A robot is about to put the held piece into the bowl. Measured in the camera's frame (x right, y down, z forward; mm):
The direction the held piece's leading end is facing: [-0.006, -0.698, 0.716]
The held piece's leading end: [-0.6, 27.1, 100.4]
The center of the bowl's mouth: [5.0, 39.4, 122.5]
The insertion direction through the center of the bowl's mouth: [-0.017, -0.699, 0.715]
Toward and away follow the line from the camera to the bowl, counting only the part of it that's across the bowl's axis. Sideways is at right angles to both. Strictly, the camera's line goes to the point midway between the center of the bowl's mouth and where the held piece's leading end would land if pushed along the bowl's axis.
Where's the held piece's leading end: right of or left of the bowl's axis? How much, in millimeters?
Left, 4.9 mm
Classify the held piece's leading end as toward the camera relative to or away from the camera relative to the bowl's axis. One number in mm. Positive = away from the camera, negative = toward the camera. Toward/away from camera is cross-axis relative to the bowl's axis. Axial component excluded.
-24.3
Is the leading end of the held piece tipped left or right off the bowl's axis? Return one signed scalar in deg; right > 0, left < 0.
+0.6
